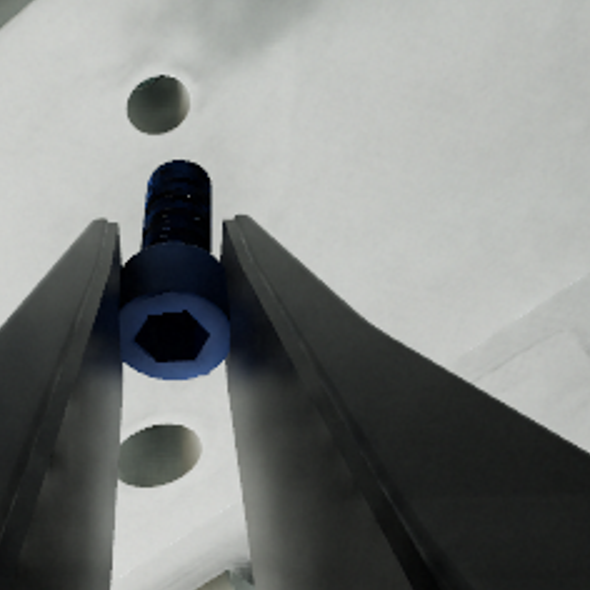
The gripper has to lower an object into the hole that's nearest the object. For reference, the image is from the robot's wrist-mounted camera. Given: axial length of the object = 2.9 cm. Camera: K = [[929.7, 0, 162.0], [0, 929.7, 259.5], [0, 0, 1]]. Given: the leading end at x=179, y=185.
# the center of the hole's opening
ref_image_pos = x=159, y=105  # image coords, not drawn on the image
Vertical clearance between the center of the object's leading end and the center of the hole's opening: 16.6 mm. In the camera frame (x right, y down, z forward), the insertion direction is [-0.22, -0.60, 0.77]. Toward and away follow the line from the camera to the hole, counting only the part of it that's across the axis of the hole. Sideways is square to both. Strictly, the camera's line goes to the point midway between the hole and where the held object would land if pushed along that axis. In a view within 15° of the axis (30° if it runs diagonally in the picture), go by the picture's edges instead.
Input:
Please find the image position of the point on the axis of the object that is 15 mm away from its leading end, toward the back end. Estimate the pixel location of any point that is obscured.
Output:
x=175, y=257
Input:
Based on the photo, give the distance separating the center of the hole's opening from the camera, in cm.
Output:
13.0 cm
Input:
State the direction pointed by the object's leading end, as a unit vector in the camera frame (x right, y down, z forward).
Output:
[0.04, -0.61, 0.79]
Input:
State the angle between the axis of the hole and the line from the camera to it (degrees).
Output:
31
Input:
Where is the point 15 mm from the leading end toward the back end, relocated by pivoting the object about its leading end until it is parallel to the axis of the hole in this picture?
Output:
x=210, y=256
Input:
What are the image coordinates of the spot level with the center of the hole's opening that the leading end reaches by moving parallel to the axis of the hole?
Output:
x=151, y=122
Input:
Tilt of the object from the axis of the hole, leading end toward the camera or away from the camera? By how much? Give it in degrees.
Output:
6° away
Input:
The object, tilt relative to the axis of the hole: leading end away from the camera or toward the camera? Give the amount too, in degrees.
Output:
6° away
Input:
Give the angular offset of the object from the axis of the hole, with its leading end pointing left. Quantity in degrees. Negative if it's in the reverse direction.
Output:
-14
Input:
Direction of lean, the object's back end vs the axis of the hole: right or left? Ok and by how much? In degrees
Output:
14° left
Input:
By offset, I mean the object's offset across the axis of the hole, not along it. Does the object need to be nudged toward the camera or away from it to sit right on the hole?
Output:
Toward it
